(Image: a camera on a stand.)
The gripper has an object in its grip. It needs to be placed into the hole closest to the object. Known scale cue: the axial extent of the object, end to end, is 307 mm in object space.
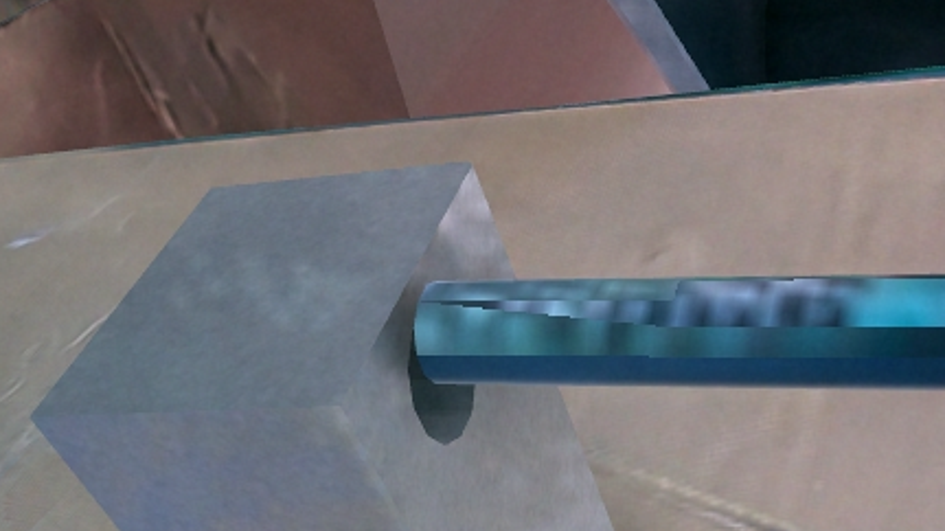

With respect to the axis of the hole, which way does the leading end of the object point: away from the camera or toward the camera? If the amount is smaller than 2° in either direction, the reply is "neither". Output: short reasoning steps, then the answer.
If it were straight, the object would be seen about 62° from end-on
It's seen about 65° from end-on
Its back end leans 65 - 62 = 3° away from the camera, so its leading end points toward the camera
Final answer: Toward
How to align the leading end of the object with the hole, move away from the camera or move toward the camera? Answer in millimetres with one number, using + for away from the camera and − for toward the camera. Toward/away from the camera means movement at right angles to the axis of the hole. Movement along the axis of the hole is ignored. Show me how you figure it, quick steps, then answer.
Leading end at (436, 332), hole at (443, 373)
Gap along the axis ≈ 3.0 mm
Pushed straight in, it lands at (409, 333)
Its miss has a component of 31.0 px toward the camera
Scale that way ≈ 4.63 px/mm
Offset = 31.0 / 4.63 = 6.7 mm
Final answer: +6.7
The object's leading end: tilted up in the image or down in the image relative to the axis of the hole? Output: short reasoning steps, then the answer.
Leading end at (436, 332)
30 mm back along its center line: (729, 332)
If it were straight, that would be at (725, 316)
The difference has a component of 16.1 px down in the image
At about 10.72 px/mm, that's 16.1 / 10.72 = 1.5 mm
Its back end leans asin(1.5 / 30) = 3° that way, so its leading end points up in the image
Final answer: Up
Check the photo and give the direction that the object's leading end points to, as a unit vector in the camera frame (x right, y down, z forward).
[-0.97, -0.02, 0.26]
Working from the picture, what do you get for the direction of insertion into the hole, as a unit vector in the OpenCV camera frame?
[-0.95, 0.02, 0.31]
